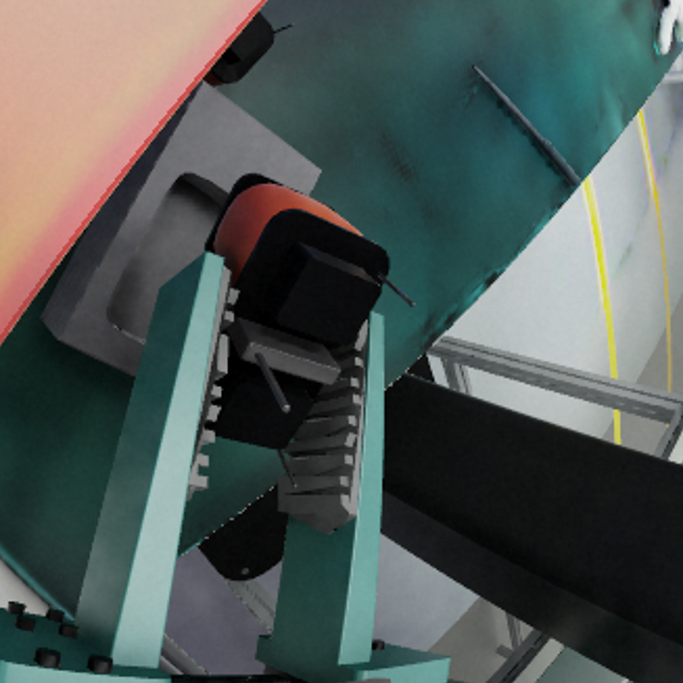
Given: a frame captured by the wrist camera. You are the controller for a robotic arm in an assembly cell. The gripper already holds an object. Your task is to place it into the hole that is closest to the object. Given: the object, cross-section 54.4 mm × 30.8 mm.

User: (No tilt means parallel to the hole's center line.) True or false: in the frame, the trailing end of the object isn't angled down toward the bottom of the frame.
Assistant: False

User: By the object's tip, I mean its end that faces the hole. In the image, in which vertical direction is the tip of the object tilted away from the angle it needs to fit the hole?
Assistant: Up

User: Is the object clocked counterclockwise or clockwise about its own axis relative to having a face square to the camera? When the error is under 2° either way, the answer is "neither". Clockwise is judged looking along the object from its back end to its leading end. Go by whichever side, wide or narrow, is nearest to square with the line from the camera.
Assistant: Counterclockwise

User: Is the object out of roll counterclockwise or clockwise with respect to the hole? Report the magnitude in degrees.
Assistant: 10° counterclockwise

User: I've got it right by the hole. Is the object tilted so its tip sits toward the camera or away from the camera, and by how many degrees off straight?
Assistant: Tip away from the camera, 9°

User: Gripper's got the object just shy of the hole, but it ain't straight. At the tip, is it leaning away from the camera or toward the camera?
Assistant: Away

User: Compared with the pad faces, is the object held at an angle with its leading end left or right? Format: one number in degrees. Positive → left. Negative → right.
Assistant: -1

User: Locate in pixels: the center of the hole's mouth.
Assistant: [181, 264]

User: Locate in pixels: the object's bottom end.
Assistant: [246, 283]

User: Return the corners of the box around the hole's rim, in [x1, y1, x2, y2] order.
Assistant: [106, 172, 250, 354]

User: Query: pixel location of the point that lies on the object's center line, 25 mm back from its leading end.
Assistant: [276, 331]

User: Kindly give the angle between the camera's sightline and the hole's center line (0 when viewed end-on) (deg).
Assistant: 24

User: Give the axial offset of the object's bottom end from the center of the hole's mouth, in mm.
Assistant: 41.2

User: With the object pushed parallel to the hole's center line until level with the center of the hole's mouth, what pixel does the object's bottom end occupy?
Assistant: [181, 264]

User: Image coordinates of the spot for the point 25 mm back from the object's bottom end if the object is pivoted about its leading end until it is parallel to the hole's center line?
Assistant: [304, 299]

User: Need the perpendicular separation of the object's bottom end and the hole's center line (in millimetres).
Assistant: 0.1
